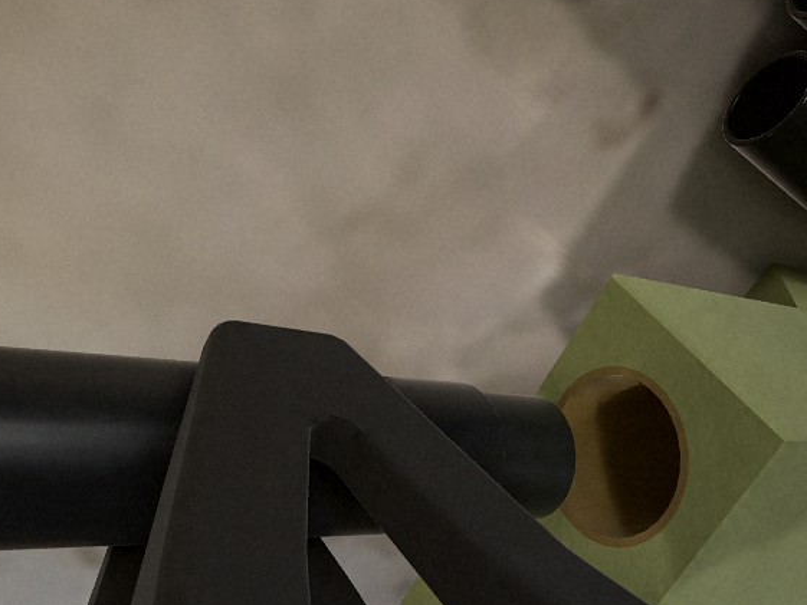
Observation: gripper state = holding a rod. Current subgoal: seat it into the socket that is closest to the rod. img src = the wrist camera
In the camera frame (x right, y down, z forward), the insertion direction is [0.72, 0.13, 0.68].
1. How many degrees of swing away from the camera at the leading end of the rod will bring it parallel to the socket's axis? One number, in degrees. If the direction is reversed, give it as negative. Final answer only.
4

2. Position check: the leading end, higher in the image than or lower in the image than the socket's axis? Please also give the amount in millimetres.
0.1 mm lower

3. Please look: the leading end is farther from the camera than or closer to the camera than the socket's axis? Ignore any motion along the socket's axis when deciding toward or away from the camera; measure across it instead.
Farther

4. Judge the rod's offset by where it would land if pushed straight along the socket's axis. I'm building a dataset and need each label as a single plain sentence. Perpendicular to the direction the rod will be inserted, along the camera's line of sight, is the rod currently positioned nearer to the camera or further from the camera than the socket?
It is positioned further from the camera.

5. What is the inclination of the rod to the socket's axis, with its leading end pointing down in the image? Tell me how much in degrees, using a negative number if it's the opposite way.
1
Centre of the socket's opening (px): (612, 455)
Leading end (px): (533, 456)
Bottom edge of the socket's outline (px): (615, 538)
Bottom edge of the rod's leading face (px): (533, 519)
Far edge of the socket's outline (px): (551, 456)
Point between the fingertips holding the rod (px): (237, 398)
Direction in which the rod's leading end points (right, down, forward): [0.77, 0.14, 0.62]
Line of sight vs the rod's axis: 47°
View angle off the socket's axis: 38°
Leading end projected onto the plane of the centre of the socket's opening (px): (572, 456)
